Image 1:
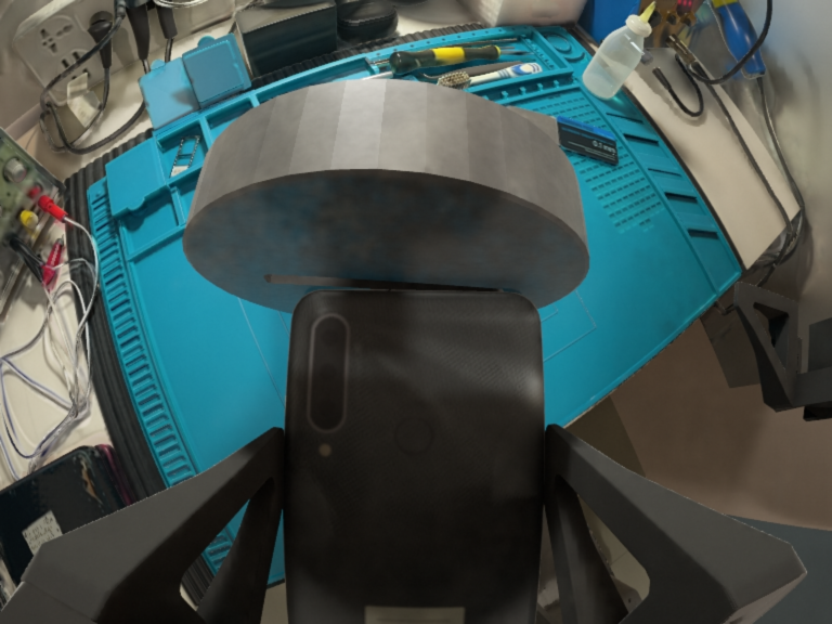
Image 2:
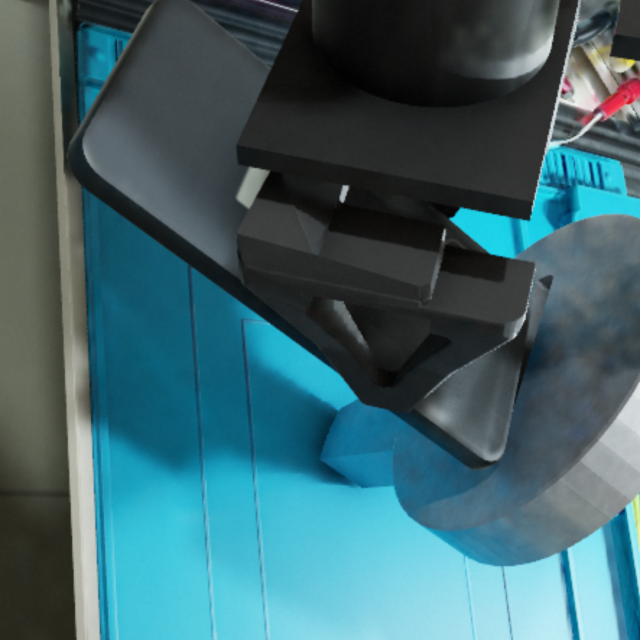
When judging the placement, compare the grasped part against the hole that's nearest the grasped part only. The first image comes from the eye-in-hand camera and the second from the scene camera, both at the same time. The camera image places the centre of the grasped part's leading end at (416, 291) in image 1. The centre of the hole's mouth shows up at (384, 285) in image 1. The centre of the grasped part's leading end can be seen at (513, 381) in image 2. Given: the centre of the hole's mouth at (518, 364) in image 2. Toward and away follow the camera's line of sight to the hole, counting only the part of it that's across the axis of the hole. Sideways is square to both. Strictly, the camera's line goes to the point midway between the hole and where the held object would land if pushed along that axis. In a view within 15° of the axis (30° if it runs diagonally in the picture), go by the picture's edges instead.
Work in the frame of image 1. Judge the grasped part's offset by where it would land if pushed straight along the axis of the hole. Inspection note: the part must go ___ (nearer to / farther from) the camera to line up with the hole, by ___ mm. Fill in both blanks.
Farther from, 2.8 mm
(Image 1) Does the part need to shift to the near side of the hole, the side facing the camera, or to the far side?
far
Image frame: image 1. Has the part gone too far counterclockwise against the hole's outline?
Yes
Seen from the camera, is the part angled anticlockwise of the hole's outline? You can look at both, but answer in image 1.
Yes
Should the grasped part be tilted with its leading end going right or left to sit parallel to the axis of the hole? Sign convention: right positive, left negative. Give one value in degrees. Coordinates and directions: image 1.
1
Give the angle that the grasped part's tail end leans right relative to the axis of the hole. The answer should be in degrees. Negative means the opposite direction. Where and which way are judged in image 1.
1
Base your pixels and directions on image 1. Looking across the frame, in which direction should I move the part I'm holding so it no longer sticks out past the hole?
To the left.
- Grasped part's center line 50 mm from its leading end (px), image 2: (401, 293)
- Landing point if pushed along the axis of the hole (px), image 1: (416, 283)
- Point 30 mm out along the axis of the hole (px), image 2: (454, 313)
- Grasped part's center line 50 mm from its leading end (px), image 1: (413, 461)
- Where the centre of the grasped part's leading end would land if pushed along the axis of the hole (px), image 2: (518, 386)
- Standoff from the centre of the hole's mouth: 2.6 mm
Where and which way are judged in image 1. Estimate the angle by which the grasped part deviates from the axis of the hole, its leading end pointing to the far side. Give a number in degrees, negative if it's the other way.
1
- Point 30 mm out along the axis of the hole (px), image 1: (379, 382)
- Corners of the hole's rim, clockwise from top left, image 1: (261, 273), (506, 289), (497, 297), (267, 282)
